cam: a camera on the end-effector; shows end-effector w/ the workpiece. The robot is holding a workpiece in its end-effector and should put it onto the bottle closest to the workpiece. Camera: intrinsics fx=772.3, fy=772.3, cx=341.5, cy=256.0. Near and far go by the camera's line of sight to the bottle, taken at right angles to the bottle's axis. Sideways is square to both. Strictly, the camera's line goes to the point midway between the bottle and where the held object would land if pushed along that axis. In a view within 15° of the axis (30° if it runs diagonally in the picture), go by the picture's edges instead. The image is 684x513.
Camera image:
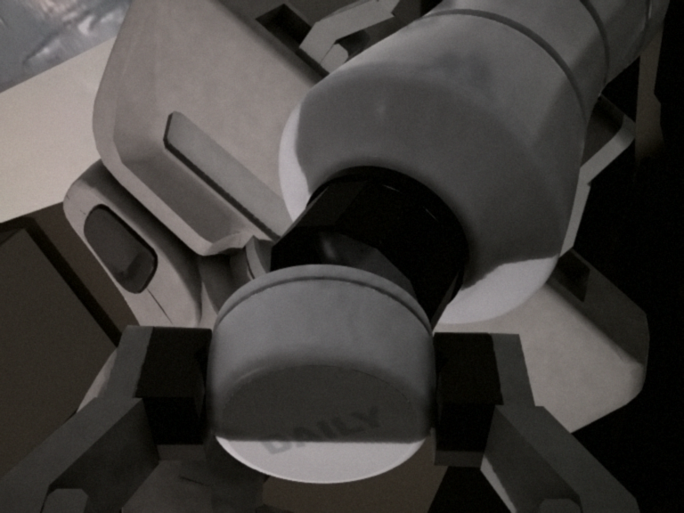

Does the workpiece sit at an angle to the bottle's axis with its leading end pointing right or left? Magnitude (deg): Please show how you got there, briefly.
Leading end at [323, 342]
10 mm back along its center line: [321, 385]
If it were straight, that would be at [296, 380]
The difference has a component of 23.1 px right
At about 5.73 px/mm, that's 23.1 / 5.73 = 4.0 mm
Its tail end leans asin(4.0 / 10) = 24° that way, so its leading end points left
Final answer: left, 24 deg
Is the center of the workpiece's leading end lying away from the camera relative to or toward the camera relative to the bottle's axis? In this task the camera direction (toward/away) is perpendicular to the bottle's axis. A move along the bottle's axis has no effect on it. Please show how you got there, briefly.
Leading end at [323, 342], bottle at [346, 298]
Gap along the axis ≈ 10.0 mm
Pushed straight on, it lands at [346, 307]
Its miss has a component of 7.1 px away from the camera
Scale that way ≈ 3.32 px/mm
Offset = 7.1 / 3.32 = 2.1 mm
Final answer: away
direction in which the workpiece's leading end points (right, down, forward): [0.01, -0.68, 0.74]
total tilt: 26 deg
